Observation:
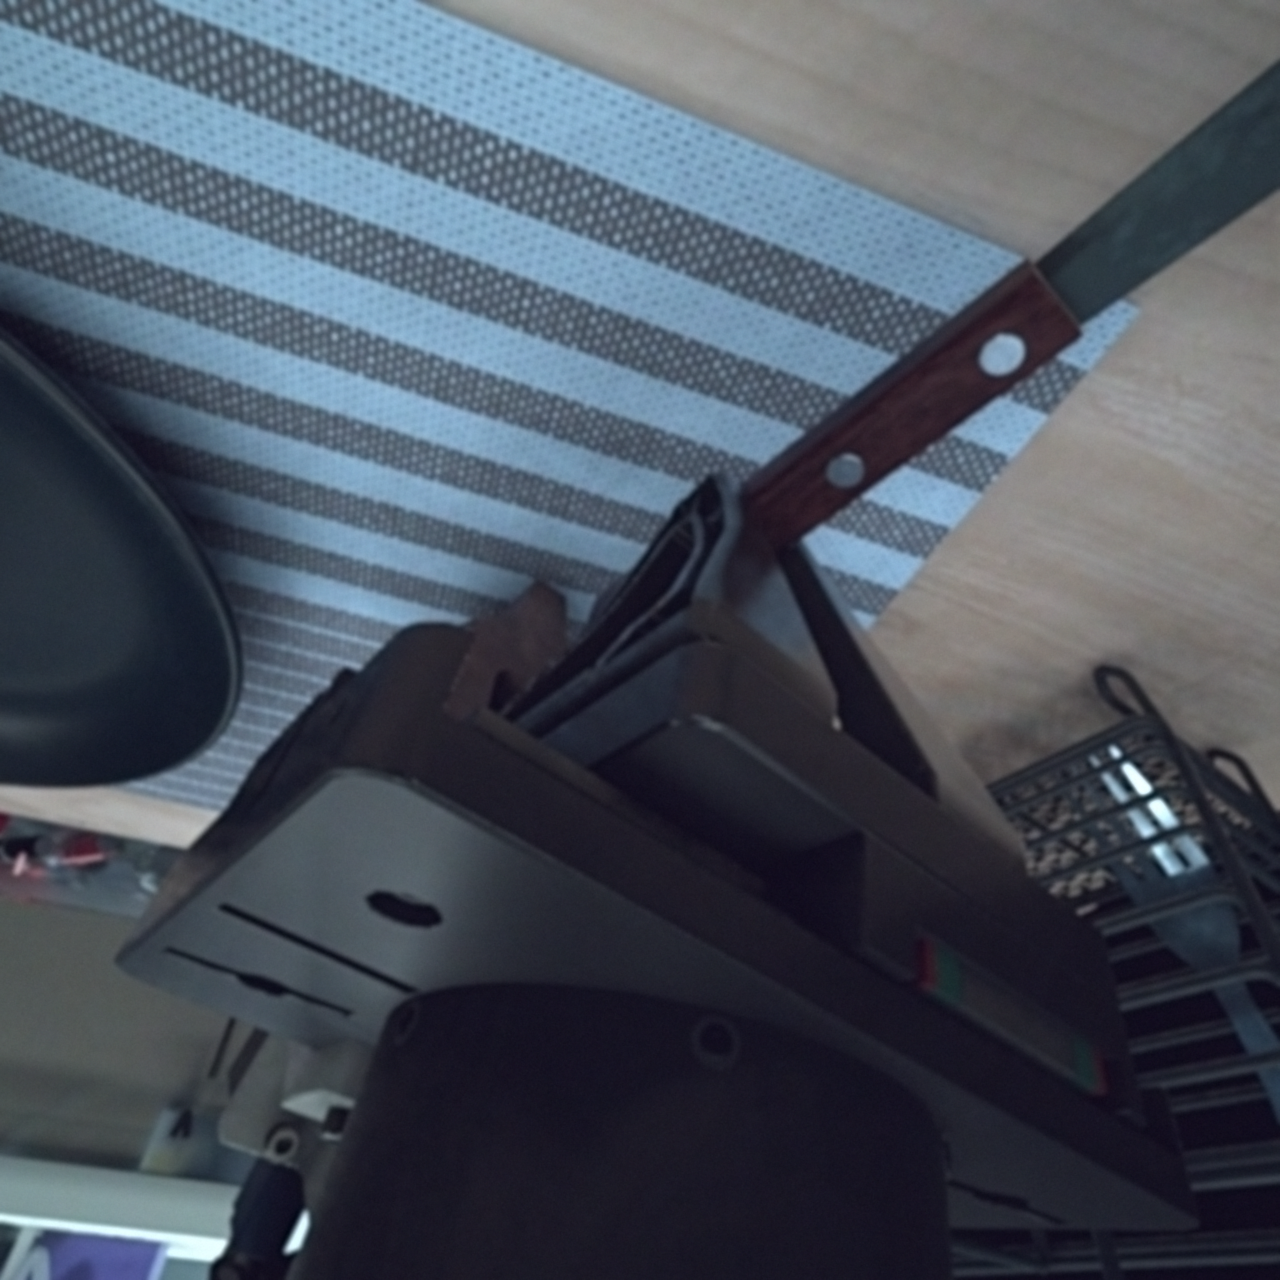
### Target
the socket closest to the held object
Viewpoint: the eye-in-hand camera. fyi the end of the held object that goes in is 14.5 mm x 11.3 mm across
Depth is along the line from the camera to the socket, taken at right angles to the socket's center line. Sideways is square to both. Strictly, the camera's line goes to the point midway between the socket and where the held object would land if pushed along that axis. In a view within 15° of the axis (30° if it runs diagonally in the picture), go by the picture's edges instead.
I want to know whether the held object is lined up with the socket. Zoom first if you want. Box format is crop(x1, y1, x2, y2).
crop(440, 530, 670, 760)
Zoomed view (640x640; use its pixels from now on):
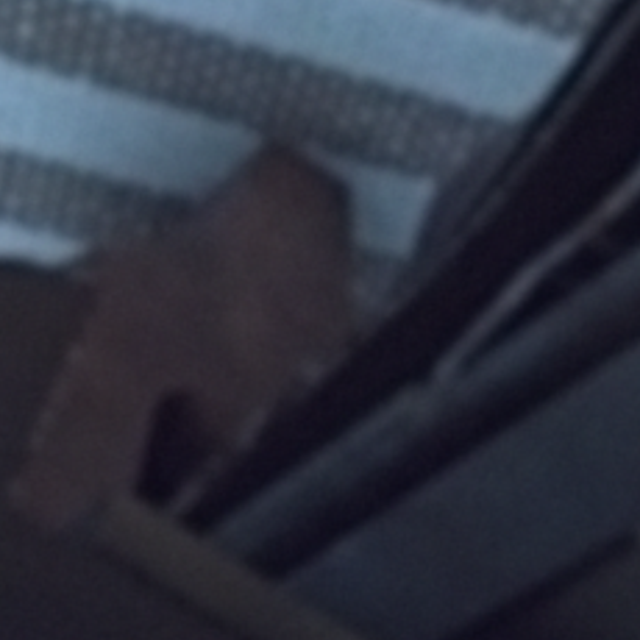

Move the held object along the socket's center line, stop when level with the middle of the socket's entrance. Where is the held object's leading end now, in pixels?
(241, 470)

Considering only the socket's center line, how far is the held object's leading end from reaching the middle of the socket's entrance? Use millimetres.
33.3 mm

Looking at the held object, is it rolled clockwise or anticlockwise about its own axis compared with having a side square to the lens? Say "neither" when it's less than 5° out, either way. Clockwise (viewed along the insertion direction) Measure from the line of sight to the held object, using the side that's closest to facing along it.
Anticlockwise

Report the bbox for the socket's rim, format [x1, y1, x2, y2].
[122, 373, 352, 632]

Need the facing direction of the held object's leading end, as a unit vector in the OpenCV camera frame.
[-0.64, 0.46, 0.62]

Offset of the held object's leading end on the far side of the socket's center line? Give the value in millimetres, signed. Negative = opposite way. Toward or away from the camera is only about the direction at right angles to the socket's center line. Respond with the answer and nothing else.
+2.1

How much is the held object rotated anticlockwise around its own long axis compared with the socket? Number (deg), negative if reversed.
-7

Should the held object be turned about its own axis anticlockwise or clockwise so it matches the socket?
Anticlockwise

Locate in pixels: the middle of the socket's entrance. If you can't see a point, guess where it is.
(243, 501)

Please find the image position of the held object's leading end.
(478, 281)

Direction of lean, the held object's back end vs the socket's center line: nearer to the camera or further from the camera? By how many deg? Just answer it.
Nearer, 1°
